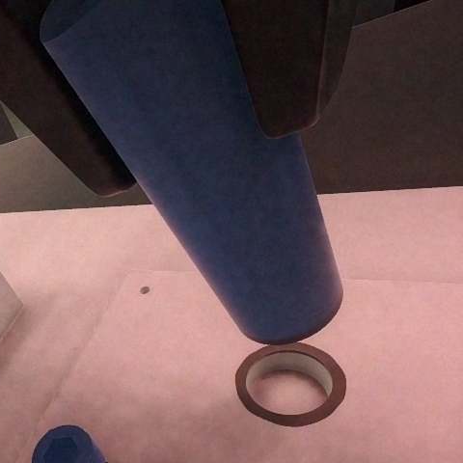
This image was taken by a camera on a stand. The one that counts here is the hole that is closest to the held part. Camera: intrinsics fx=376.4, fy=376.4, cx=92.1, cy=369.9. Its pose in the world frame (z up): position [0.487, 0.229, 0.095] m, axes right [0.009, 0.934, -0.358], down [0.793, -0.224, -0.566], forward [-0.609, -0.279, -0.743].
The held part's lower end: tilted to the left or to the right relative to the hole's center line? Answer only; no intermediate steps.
right

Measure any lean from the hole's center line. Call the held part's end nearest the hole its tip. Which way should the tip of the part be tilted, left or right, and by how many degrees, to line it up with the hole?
Left, 15 degrees

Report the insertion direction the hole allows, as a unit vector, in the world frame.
[0.00, 0.00, -1.00]

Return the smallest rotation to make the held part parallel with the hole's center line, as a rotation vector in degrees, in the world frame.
[-17, -3, 0]

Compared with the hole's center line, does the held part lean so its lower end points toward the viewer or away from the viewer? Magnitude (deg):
away, 9°

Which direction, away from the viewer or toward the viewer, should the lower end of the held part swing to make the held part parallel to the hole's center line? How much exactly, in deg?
toward, 9°

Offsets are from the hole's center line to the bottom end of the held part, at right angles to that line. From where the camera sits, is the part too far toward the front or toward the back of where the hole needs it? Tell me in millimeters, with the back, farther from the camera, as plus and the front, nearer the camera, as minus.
-3.4 mm

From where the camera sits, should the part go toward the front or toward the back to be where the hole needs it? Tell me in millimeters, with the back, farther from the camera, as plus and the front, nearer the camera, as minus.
+3.4 mm

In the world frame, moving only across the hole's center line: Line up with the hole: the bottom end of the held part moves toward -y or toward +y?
+y
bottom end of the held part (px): [285, 303]
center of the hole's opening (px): [287, 380]
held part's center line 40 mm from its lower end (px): [170, 65]
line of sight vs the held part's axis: 37°
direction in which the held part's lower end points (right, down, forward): [0.61, 0.43, 0.67]
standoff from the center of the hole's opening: 28.2 mm
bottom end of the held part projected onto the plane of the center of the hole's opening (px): [282, 393]
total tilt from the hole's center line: 17°
